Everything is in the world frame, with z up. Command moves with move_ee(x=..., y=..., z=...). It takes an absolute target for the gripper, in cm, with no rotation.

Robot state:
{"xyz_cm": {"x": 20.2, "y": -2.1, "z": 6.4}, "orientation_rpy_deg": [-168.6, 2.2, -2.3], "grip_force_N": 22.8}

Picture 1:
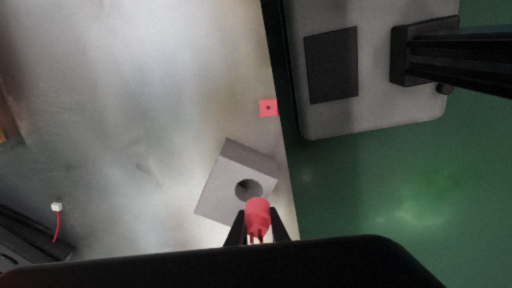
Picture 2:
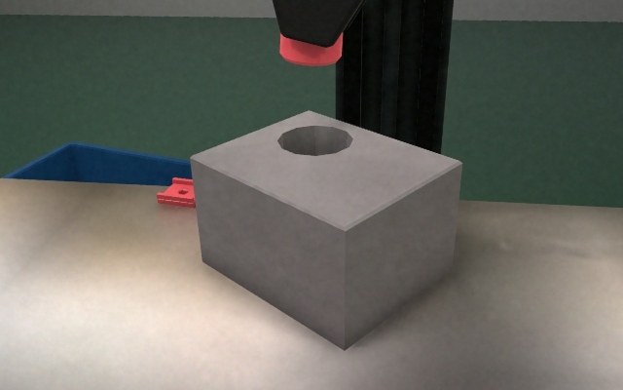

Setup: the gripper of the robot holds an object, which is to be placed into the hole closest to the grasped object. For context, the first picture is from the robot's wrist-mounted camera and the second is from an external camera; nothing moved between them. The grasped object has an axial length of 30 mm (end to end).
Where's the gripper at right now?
{"x": 20.2, "y": -2.1, "z": 6.4}
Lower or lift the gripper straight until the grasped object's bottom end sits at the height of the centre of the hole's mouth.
move_ee(x=20.2, y=-2.1, z=4.2)
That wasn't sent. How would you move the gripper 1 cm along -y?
move_ee(x=20.2, y=-3.1, z=6.4)
